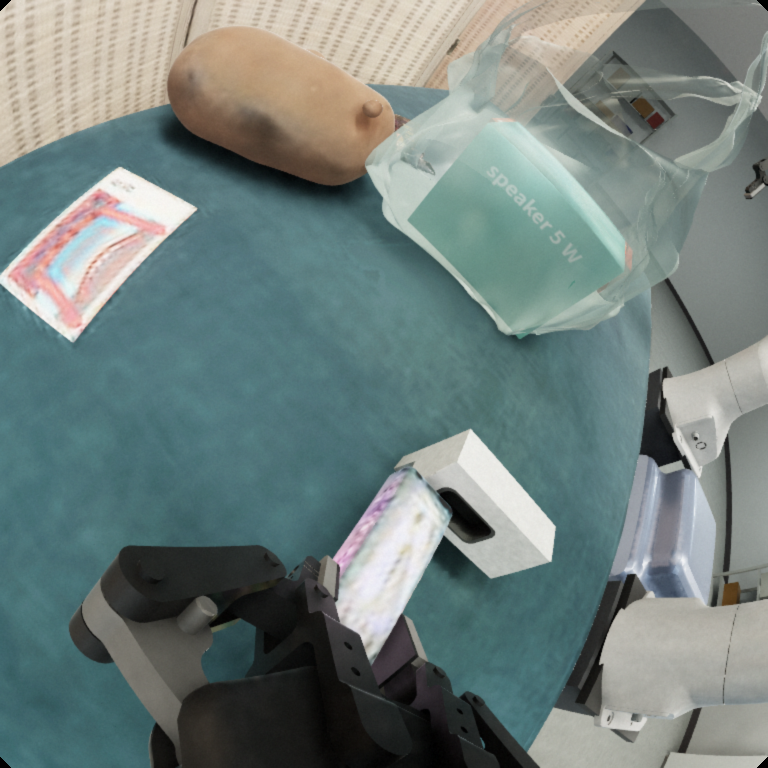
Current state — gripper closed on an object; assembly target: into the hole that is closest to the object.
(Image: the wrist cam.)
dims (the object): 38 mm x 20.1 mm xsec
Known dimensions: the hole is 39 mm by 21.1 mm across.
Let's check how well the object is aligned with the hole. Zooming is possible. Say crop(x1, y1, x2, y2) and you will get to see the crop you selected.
crop(310, 410, 600, 700)
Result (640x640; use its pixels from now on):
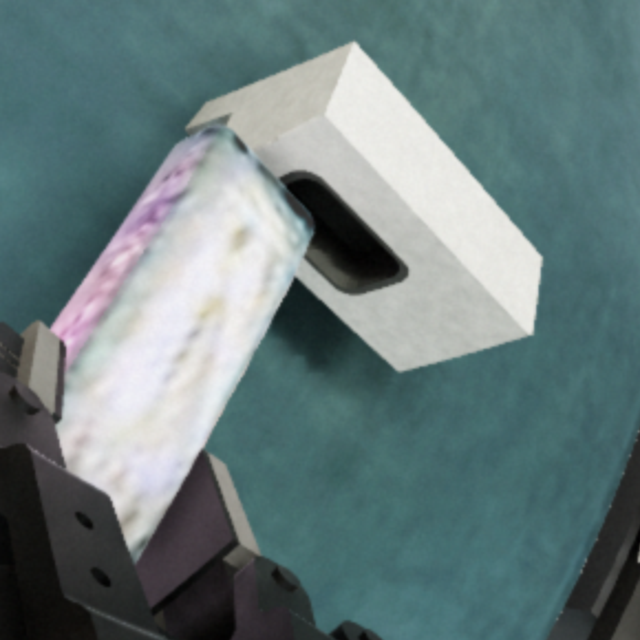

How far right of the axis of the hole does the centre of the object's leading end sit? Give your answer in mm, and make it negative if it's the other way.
-24.0

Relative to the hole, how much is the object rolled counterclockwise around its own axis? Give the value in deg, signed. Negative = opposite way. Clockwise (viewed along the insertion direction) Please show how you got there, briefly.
Across its leading end, its midline runs from [203, 128] to [294, 224]
Matched to the hole, that would run from [202, 128] to [295, 224]
So it's rolled about 1° clockwise
Answer: -1

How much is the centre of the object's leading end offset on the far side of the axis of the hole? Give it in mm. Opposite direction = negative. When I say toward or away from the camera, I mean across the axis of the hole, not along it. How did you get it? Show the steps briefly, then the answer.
Leading end at [250, 178], hole at [329, 237]
Gap along the axis ≈ 1.4 mm
Pushed straight in, it lands at [252, 174]
Its miss has a component of 29.0 px toward the camera
Scale that way ≈ 2.65 px/mm
Offset = 29.0 / 2.65 = 10.9 mm
Answer: -10.9

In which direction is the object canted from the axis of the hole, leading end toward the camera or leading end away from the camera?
toward

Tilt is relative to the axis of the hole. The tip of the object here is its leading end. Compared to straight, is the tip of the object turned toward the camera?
Yes

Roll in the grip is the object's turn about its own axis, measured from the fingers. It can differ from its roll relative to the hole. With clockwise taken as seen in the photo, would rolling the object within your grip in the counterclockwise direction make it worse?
No

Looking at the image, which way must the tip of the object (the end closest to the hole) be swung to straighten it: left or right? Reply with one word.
left

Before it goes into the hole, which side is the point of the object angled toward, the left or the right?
It's angled toward the right.

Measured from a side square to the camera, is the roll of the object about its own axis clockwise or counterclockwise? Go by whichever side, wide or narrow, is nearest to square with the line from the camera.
clockwise
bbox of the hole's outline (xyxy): [250, 172, 407, 292]
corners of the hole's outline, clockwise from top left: [250, 200], [311, 172], [407, 271], [344, 292]
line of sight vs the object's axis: 50 degrees
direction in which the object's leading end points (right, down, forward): [0.44, -0.47, 0.76]
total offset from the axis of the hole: 26.4 mm
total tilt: 3 degrees
